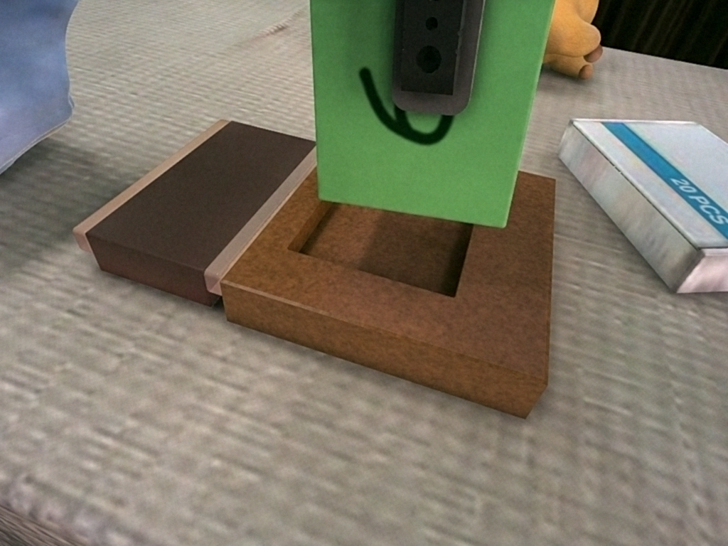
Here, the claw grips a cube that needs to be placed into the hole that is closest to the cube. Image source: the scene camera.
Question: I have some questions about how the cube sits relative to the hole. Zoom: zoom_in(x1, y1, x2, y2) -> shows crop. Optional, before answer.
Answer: zoom_in(240, 70, 650, 480)
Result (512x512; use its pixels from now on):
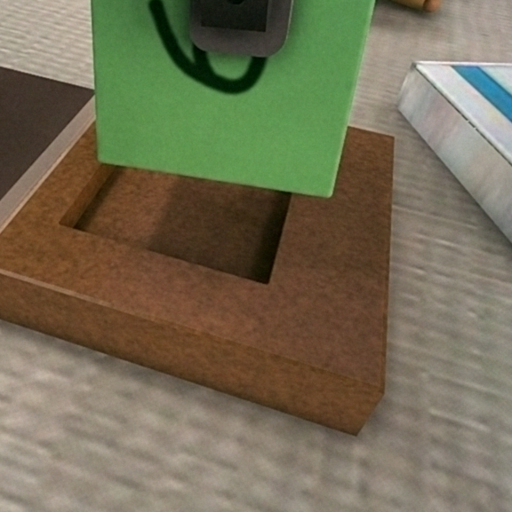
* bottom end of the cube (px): (231, 135)
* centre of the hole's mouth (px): (190, 191)
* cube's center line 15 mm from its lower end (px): (236, 89)
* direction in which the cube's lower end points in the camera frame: [-0.02, 0.82, 0.57]
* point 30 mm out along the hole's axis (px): (201, 116)
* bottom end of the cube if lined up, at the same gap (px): (200, 127)
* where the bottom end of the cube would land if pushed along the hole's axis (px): (218, 199)
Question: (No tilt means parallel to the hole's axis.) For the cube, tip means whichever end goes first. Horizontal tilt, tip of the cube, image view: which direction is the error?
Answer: Right
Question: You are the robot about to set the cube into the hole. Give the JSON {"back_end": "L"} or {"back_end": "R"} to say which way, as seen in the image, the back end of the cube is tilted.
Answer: {"back_end": "L"}
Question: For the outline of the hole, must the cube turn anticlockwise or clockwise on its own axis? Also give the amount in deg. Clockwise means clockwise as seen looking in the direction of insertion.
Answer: 0°
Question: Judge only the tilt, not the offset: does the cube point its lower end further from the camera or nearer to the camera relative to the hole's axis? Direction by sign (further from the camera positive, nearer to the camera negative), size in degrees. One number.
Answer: -8
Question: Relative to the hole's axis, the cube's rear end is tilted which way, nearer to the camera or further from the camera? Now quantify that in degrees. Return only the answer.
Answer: 8° further
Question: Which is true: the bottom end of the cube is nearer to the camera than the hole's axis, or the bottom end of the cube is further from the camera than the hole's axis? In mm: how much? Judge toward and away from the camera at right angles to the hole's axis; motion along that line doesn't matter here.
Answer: 2.1 mm nearer
